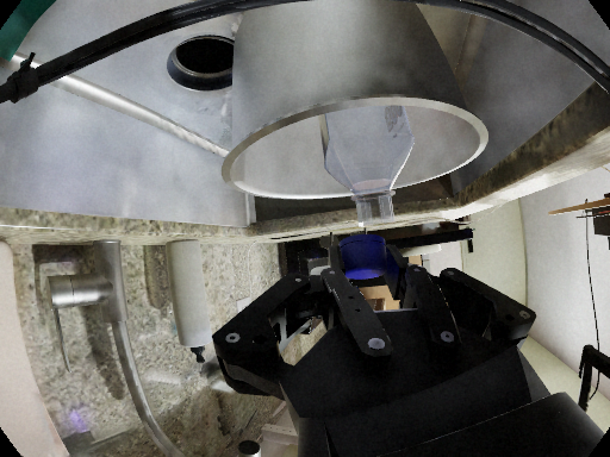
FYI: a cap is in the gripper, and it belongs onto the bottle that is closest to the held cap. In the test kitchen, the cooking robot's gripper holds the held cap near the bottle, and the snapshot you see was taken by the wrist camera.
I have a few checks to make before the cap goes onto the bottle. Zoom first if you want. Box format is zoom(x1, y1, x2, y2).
zoom(290, 170, 410, 290)
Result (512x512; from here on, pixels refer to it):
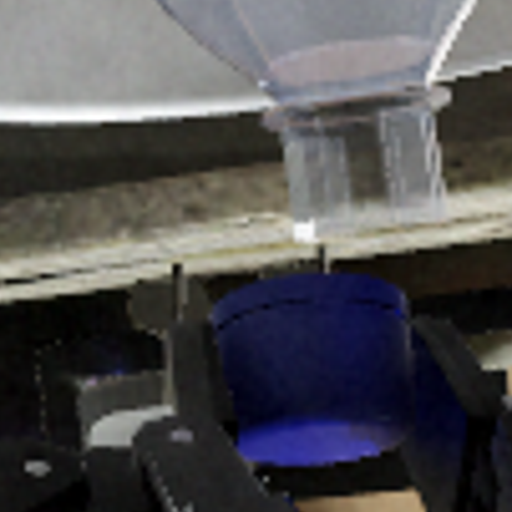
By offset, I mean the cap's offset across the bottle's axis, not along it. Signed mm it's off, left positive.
12.1 mm
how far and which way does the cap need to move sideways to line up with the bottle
12.1 mm right
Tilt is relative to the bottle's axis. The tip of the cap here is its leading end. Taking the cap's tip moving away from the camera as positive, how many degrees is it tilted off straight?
21°
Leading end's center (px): (308, 311)
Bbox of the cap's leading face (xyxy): [209, 272, 405, 345]
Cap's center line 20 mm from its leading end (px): (317, 433)
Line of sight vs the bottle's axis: 86 degrees
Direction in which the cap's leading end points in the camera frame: [0.01, -0.91, 0.42]
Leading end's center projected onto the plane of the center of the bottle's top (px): (299, 239)
